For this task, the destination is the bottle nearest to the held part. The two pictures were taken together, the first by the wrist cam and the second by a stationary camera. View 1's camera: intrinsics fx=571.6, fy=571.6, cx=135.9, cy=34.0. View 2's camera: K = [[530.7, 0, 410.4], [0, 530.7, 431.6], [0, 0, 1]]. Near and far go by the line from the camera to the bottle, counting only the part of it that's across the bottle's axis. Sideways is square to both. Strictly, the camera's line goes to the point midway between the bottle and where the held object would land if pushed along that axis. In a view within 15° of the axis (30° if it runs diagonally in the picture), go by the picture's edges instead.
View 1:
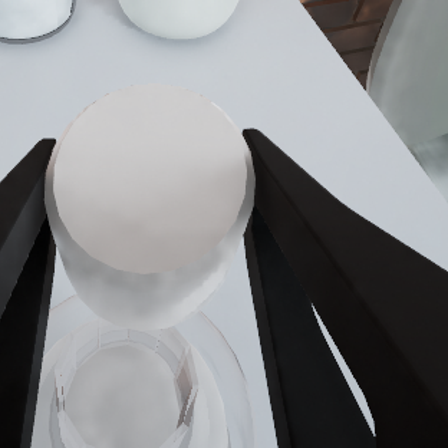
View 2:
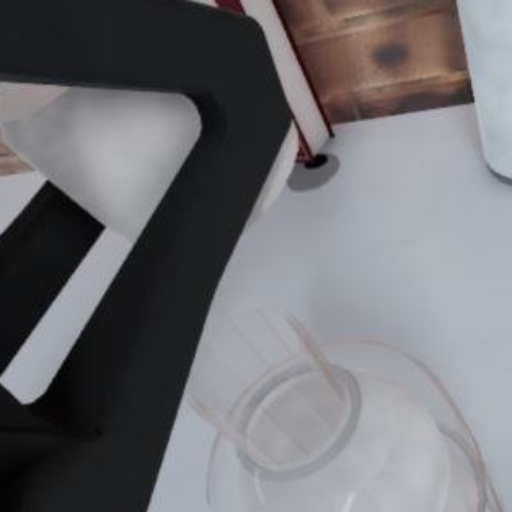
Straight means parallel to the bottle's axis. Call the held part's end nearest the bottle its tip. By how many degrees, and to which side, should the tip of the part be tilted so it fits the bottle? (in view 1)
3° to the left

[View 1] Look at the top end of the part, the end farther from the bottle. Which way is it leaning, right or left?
Left

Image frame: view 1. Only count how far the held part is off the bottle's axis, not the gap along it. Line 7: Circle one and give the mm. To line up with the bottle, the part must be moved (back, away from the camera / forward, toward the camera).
Forward, toward the camera, 18.6 mm

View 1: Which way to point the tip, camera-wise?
Toward the camera.
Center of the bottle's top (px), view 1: (126, 377)
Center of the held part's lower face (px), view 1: (148, 230)
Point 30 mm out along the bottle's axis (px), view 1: (133, 329)
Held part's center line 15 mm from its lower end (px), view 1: (149, 202)
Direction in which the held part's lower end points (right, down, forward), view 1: [0.01, 0.61, 0.79]
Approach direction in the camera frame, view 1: [-0.06, 0.72, 0.70]
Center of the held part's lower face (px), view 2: (215, 186)
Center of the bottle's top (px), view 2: (243, 360)
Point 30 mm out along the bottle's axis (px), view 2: (155, 265)
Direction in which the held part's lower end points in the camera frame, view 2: [0.40, 0.37, 0.84]
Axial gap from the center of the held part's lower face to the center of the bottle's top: 32.8 mm
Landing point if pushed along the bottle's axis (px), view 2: (295, 303)
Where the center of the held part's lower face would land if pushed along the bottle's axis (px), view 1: (139, 293)
